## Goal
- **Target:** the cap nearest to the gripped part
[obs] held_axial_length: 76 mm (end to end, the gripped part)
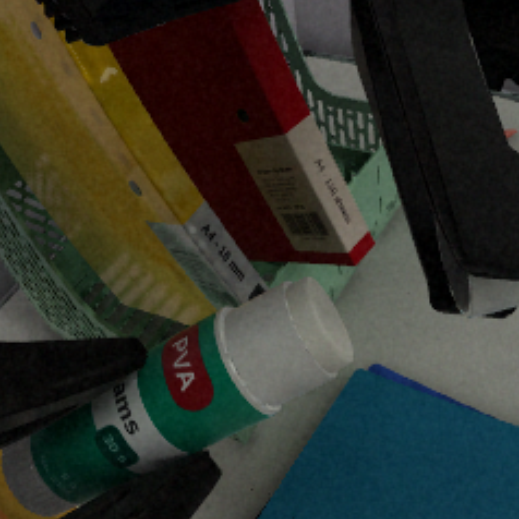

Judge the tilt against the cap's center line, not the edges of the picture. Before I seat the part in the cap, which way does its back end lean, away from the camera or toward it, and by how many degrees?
Away from the camera, by 8 degrees.
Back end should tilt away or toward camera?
toward
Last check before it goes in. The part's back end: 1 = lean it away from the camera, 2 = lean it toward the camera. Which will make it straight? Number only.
2
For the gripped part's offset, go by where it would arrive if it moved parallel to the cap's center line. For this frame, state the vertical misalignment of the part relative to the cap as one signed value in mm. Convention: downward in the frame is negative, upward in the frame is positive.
-5.0 mm
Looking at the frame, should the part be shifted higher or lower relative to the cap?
Higher
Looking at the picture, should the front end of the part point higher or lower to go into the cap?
lower
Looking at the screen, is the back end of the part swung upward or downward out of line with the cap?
downward
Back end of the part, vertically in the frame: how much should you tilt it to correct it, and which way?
14°, up
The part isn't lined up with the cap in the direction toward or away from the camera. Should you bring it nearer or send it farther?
Nearer
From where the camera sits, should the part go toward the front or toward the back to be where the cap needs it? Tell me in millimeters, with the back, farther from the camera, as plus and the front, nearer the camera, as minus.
-5.9 mm
